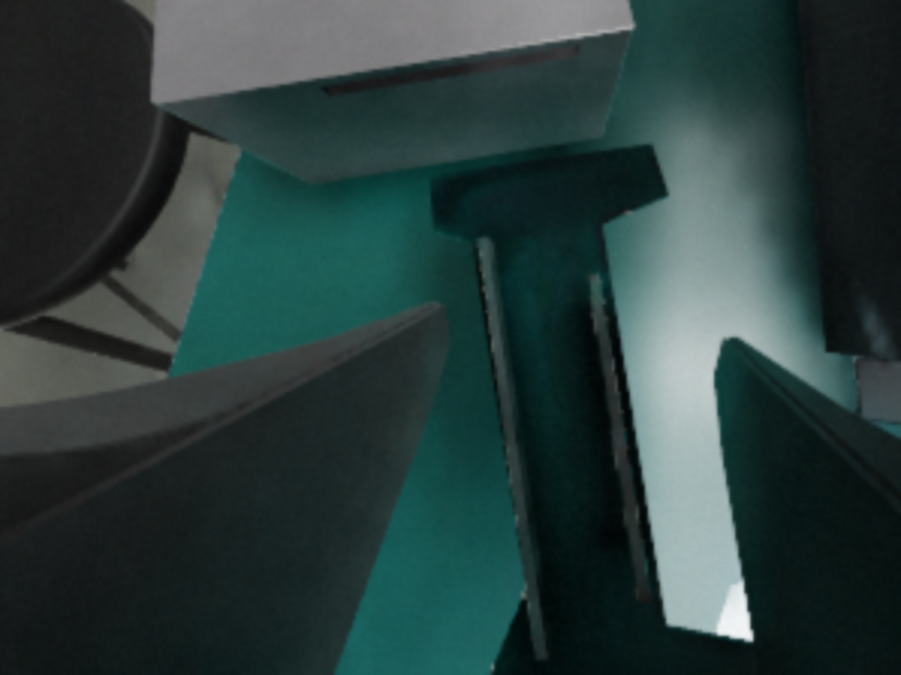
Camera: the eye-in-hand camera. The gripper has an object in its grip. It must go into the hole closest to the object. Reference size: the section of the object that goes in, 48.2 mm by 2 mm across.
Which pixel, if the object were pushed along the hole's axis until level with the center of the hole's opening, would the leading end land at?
x=527, y=80
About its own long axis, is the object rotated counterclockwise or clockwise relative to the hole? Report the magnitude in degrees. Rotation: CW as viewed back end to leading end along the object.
2° counterclockwise
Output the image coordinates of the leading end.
x=540, y=157
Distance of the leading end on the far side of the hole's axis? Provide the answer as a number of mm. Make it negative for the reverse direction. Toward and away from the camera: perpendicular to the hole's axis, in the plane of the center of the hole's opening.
11.5
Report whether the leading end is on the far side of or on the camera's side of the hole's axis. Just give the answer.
far side
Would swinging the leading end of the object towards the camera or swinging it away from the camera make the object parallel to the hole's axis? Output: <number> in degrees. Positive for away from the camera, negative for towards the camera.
-6
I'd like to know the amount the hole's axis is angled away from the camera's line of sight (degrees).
67
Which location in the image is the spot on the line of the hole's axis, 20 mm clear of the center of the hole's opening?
x=464, y=167
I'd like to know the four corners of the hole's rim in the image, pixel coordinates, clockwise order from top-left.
x=319, y=86, x=579, y=45, x=578, y=56, x=329, y=96
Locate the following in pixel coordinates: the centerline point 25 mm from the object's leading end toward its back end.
x=559, y=278
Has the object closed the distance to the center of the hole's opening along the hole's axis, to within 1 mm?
no
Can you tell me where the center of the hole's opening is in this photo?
x=452, y=71
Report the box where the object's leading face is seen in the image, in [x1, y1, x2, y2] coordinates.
[429, 137, 650, 177]
